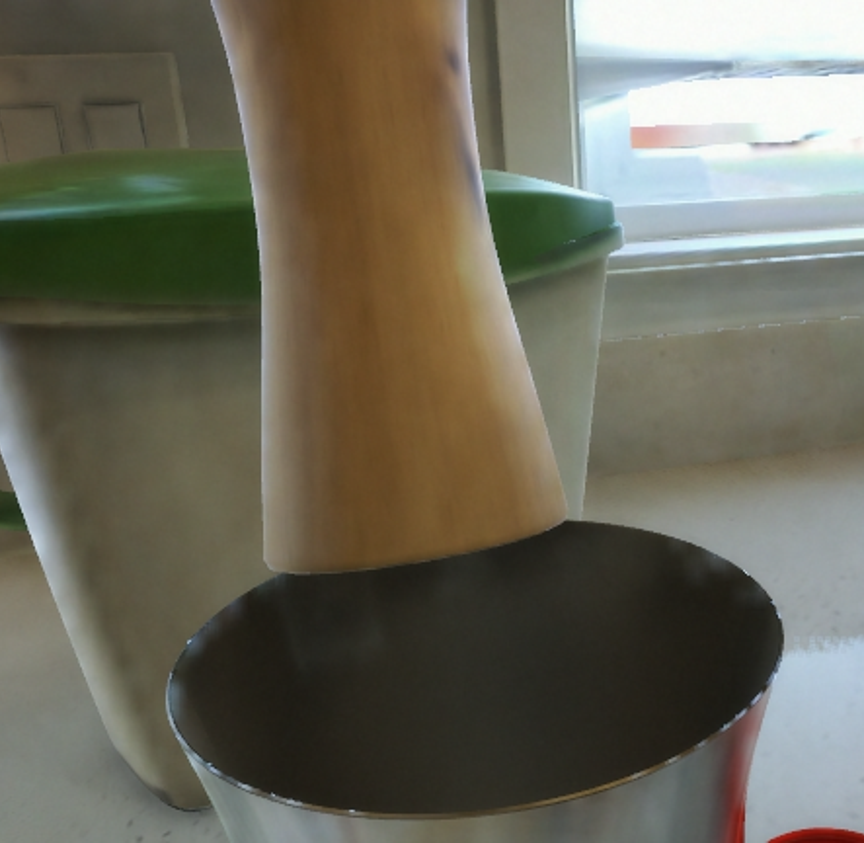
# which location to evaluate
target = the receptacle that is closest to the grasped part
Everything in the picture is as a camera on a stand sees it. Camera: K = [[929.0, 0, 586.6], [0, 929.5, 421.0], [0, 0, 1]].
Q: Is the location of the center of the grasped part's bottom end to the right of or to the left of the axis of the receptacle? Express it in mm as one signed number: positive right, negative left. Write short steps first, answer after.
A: Leading end at x=422, y=545, receptacle at x=484, y=628
Gap along the axis ≈ 9.3 mm
Pushed straight in, it lands at x=428, y=605
Its miss has a component of 53.5 px left
Scale that way ≈ 7.23 px/mm
Offset = 53.5 / 7.23 = 7.4 mm
Answer: -7.4
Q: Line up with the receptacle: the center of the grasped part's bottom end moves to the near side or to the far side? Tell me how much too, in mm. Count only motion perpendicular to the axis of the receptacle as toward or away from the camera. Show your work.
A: Leading end at x=422, y=545, receptacle at x=484, y=628
Gap along the axis ≈ 9.3 mm
Pushed straight in, it lands at x=428, y=605
Its miss has a component of 29.6 px to the far side
Scale that way ≈ 3.14 px/mm
Offset = 29.6 / 3.14 = 9.4 mm
Answer: 9.4 mm to the near side
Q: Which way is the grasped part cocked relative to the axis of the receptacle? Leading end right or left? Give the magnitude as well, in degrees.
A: 3 degrees right
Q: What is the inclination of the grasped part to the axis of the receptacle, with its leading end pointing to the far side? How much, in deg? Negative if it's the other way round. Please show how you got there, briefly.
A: If it were straight, the grasped part would be seen about 69° from end-on
It's seen about 83° from end-on
Its tail end leans 83 - 69 = 14° to the far side, so its leading end points to the near side
Answer: -14
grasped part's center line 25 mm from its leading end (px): x=396, y=371
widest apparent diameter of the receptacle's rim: 605 px
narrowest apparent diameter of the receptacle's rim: 284 px
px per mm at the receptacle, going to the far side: 3.4
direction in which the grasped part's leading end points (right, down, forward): [0.15, 0.99, 0.02]
